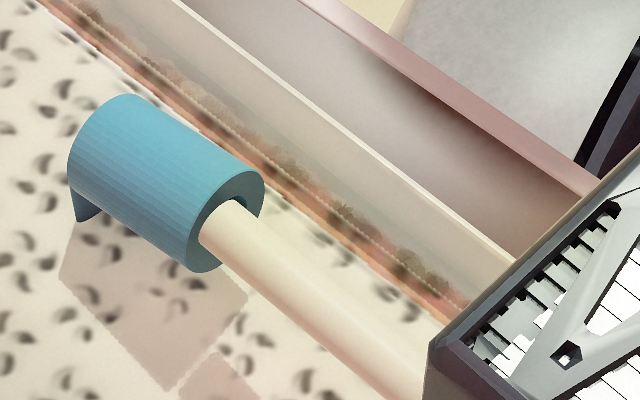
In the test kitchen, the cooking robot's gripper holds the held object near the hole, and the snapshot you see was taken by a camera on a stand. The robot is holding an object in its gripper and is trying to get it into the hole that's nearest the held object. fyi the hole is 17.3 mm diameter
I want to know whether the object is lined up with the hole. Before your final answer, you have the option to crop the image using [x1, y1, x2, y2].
[70, 130, 340, 400]
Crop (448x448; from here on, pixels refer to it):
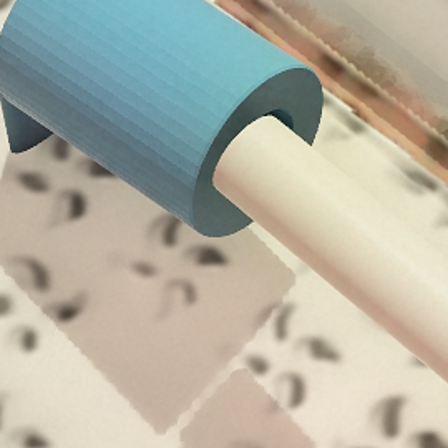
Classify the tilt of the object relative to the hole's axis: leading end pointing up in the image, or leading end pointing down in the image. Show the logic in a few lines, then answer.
Leading end at x=245, y=153
30 mm back along its center line: x=377, y=262
If it were straight, that would be at x=384, y=245
The difference has a component of 18.0 px down in the image
At about 6.21 px/mm, that's 18.0 / 6.21 = 2.9 mm
Its tail end leans asin(2.9 / 30) = 6° that way, so its leading end points up in the image
=> Up
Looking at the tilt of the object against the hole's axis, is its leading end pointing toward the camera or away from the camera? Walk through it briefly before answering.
If it were straight, the object would be seen about 63° from end-on
It's seen about 67° from end-on
Its tail end leans 67 - 63 = 4° away from the camera, so its leading end points toward the camera
=> Toward
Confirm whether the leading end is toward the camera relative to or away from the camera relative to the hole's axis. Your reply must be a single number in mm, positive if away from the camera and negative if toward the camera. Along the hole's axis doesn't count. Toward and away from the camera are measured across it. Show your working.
Leading end at x=245, y=153, hole at x=259, y=153
Gap along the axis ≈ 2.5 mm
Pushed straight in, it lands at x=234, y=145
Its miss has a component of 24.6 px toward the camera
Scale that way ≈ 2.72 px/mm
Offset = 24.6 / 2.72 = 9.0 mm
=> -9.0
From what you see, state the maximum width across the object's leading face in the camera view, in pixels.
93 px
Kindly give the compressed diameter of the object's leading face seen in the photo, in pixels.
36 px
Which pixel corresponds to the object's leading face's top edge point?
x=275, y=117
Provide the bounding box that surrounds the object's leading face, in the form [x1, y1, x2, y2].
[212, 115, 278, 190]
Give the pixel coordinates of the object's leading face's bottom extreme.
x=216, y=189
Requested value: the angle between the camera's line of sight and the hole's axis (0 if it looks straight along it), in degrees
63 degrees
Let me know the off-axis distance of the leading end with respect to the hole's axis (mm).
9.1 mm
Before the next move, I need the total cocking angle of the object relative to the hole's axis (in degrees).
7 degrees
